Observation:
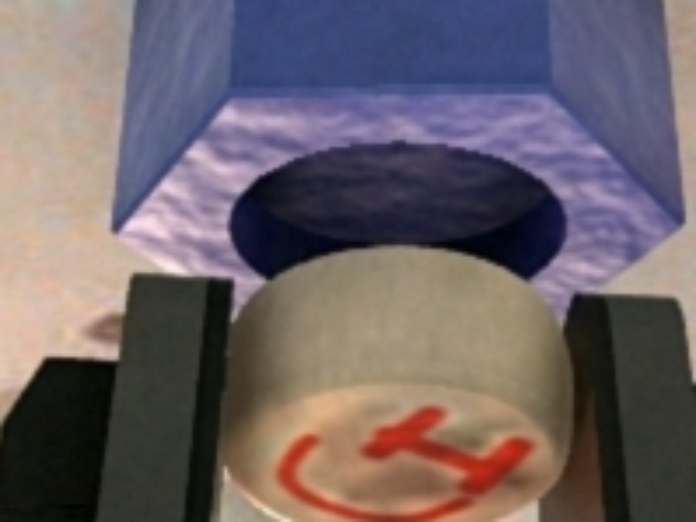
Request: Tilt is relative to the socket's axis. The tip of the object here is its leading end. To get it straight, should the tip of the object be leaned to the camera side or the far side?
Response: Lean it 6° to the camera side.
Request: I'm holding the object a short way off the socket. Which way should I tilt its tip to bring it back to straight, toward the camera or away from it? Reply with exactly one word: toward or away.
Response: toward
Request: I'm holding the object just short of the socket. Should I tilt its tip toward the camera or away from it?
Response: Toward the camera.
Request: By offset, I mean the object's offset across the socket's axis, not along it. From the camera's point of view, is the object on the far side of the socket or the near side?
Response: The near side
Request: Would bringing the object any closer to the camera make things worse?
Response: Yes
